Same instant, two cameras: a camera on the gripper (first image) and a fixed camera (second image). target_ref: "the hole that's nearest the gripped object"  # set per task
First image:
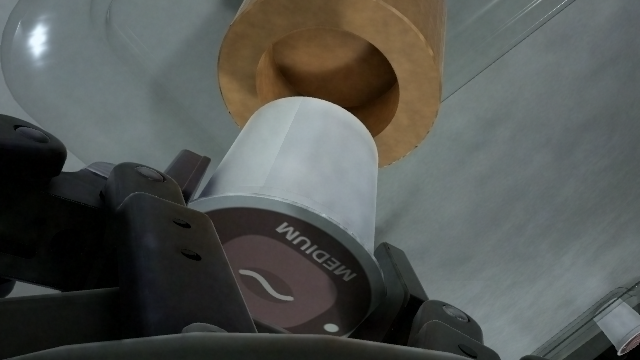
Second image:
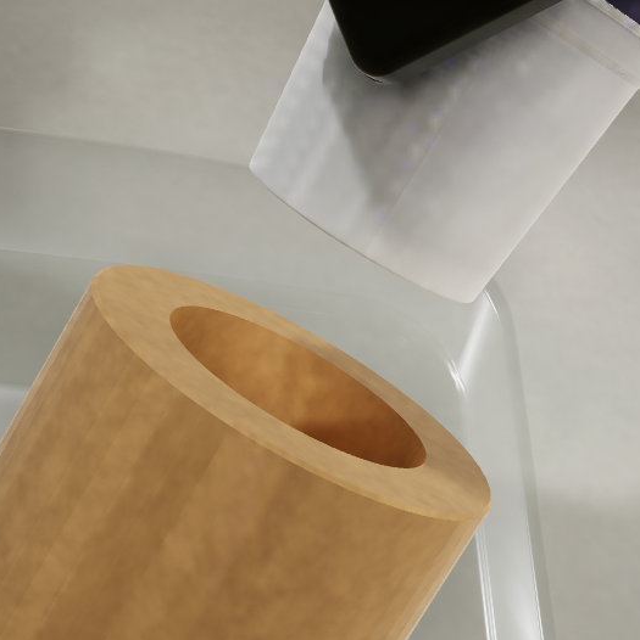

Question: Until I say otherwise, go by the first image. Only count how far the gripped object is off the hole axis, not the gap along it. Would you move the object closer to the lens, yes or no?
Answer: Yes
